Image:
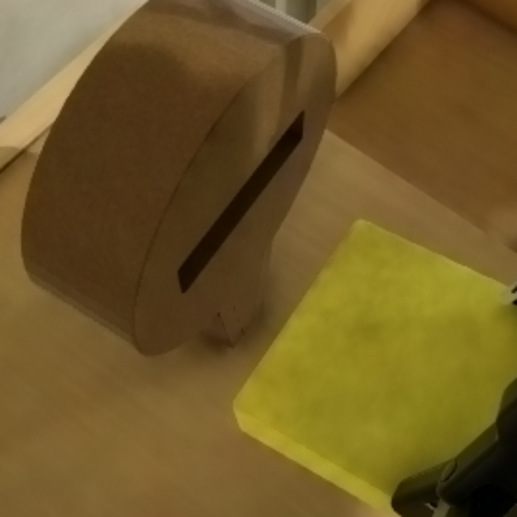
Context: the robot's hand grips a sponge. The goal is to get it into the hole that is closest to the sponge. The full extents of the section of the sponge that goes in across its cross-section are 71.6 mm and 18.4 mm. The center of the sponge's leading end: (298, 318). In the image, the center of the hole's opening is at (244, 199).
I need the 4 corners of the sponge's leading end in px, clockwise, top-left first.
(356, 214), (358, 245), (236, 429), (228, 404)

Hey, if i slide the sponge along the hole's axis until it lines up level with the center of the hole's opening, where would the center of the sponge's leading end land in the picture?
(192, 255)

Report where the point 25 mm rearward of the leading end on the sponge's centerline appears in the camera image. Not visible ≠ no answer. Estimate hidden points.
(372, 356)

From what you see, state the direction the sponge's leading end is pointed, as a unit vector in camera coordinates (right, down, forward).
[-0.85, -0.39, 0.35]

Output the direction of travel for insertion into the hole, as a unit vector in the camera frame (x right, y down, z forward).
[-0.85, -0.47, 0.25]

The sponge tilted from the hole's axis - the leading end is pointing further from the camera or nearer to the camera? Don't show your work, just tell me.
further

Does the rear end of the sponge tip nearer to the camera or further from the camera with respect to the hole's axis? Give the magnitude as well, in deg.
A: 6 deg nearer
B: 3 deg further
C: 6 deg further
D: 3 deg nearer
A

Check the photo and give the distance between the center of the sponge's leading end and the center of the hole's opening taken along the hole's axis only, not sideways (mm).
38 mm

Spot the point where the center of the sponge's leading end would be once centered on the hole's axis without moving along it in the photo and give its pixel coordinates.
(345, 257)

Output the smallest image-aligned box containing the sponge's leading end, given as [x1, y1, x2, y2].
[228, 214, 358, 429]

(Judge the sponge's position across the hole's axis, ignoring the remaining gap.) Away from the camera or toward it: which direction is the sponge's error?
Toward the camera.

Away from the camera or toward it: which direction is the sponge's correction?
Away from the camera.

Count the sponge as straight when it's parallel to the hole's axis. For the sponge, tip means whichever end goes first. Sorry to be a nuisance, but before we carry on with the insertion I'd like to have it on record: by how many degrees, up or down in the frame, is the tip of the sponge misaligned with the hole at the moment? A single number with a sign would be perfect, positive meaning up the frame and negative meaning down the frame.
-4°

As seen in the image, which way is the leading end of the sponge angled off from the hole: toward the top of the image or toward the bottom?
bottom
